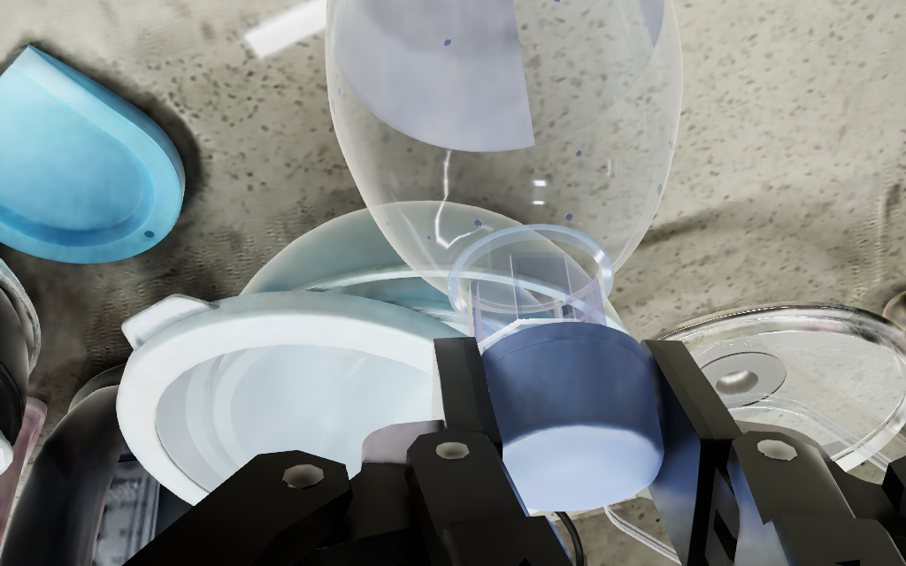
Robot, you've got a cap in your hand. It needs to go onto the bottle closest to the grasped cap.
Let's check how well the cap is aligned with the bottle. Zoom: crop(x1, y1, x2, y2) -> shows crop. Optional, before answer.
crop(410, 220, 720, 530)
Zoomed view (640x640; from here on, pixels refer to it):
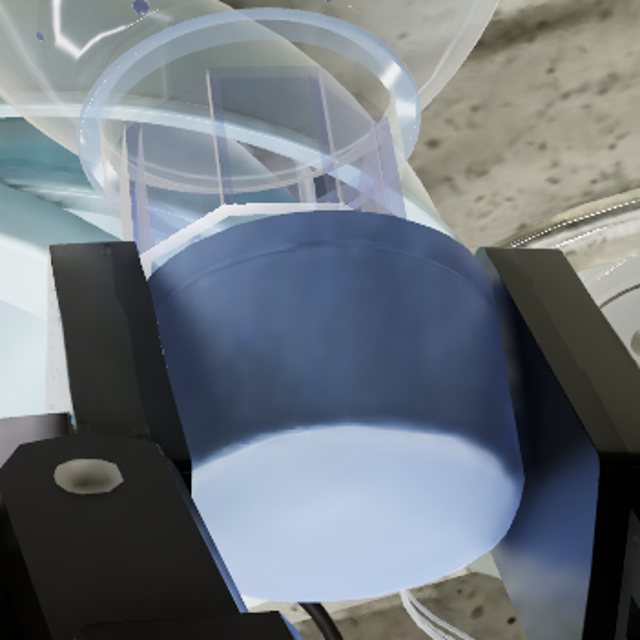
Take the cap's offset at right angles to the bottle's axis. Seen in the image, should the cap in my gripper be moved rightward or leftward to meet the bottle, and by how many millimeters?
Leftward, 3.0 mm
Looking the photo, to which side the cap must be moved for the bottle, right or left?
Left
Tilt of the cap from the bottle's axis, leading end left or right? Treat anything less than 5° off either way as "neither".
neither
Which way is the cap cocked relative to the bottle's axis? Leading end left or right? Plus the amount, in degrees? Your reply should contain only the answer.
Right, 1°
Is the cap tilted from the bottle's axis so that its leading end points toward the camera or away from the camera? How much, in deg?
Toward, 1°
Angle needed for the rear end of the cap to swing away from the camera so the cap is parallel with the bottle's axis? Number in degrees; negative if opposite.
-1
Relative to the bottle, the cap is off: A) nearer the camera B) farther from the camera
A
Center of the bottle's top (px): [269, 289]
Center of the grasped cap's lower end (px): [310, 318]
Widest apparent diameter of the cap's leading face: 367 px
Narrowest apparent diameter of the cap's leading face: 204 px
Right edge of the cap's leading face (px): [494, 298]
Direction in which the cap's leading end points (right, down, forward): [-0.03, -0.77, 0.63]
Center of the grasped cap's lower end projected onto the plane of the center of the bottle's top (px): [304, 280]
